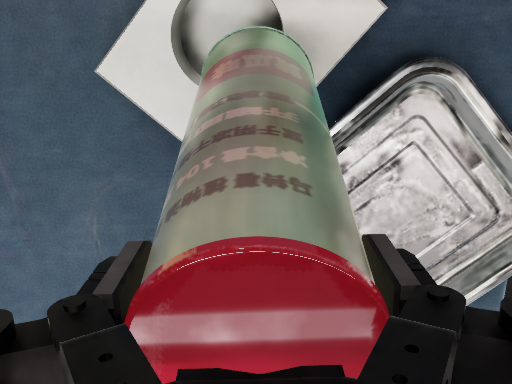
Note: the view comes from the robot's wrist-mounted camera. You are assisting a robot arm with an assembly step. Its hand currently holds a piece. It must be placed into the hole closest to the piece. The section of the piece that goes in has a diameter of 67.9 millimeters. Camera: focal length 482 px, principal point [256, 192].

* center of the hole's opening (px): [227, 37]
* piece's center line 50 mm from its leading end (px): [257, 117]
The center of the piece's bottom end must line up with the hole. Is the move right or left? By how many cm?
left, 1.9 cm
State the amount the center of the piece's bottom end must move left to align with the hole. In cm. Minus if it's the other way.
1.9
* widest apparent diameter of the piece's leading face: 113 px
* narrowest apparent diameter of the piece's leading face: 108 px
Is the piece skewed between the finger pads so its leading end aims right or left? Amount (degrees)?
right, 1°
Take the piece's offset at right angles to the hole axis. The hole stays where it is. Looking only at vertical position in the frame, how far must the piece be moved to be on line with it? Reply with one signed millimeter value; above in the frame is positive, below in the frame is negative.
+26 mm
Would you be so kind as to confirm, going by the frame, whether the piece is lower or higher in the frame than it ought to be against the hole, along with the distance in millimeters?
Lower, 26 mm
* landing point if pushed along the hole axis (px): [257, 80]
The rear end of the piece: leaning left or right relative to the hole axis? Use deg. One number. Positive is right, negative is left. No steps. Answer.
1
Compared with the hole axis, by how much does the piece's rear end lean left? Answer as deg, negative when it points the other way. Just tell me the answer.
-1
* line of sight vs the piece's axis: 20°
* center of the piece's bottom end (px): [257, 83]
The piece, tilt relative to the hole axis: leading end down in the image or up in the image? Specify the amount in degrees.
up, 12°
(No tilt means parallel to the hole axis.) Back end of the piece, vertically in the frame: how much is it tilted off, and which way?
12°, down
